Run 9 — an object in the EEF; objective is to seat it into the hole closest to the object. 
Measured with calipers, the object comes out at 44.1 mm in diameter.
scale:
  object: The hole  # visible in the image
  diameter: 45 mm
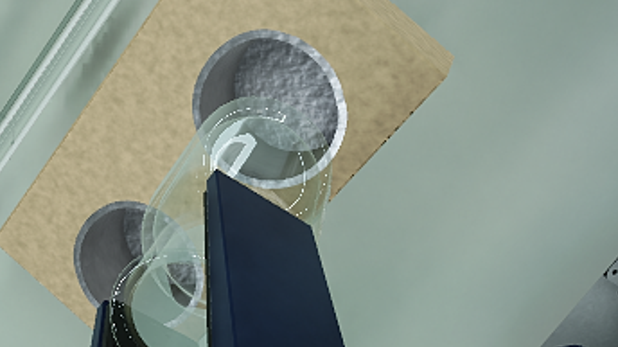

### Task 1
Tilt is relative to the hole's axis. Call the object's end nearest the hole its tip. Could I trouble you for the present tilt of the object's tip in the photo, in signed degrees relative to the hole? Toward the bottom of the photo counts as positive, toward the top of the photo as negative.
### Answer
-7°

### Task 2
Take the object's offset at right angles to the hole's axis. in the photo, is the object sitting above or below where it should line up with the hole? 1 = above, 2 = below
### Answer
2

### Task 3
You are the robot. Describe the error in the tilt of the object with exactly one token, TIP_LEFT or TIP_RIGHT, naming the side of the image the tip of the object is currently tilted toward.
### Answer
TIP_LEFT

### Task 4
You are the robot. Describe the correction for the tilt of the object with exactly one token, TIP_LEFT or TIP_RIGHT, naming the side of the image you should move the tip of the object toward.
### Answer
TIP_RIGHT
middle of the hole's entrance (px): [266, 111]
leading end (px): [261, 164]
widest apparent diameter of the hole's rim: 144 px
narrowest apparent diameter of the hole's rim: 134 px
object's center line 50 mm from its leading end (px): [227, 239]
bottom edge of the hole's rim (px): [265, 180]
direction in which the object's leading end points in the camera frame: [0.22, -0.43, 0.88]
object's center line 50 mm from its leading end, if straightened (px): [207, 216]
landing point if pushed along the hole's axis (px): [272, 153]
